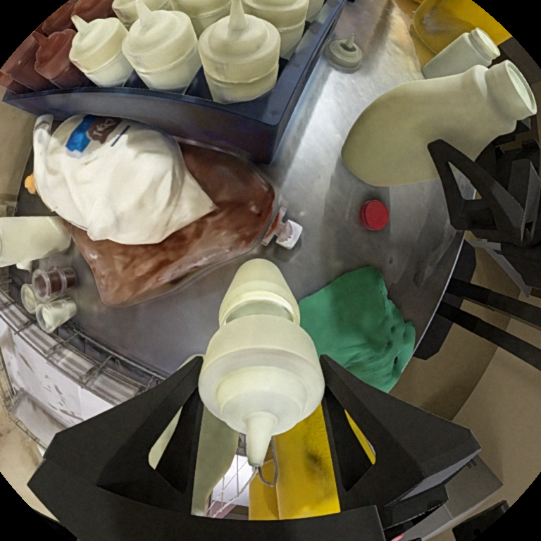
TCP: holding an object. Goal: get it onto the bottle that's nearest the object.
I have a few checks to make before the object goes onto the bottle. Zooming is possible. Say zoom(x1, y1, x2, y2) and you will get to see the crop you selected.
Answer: zoom(70, 210, 370, 510)
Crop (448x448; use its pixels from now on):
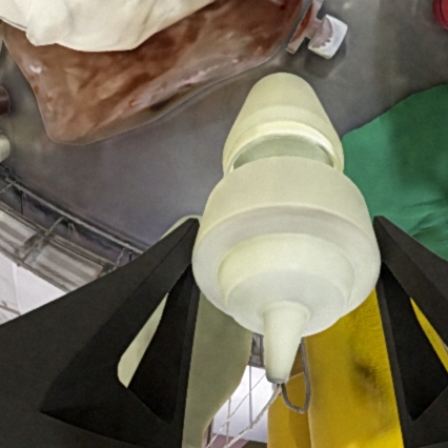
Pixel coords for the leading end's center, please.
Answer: [286, 226]
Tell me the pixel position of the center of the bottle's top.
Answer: [283, 190]
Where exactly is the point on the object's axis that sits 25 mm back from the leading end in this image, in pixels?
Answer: [286, 282]
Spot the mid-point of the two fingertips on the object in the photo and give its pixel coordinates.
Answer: [286, 234]
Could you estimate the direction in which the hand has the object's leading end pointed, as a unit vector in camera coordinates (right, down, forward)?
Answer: [-0.03, -0.30, 0.95]
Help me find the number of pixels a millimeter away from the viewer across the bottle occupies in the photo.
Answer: 2.2
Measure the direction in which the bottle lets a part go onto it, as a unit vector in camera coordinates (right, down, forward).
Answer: [-0.05, -0.17, 0.98]
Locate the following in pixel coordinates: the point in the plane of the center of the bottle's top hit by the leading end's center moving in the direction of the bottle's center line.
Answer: [285, 190]
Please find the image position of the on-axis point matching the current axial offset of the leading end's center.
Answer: [284, 226]
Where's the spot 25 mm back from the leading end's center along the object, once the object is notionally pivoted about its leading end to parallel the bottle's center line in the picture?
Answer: [288, 274]
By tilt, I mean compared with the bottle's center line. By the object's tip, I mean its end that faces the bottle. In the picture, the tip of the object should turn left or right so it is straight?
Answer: left
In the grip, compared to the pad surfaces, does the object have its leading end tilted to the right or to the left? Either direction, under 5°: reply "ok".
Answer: ok
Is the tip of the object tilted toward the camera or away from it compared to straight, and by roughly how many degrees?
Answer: Toward the camera, 7°
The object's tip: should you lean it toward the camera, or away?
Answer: away
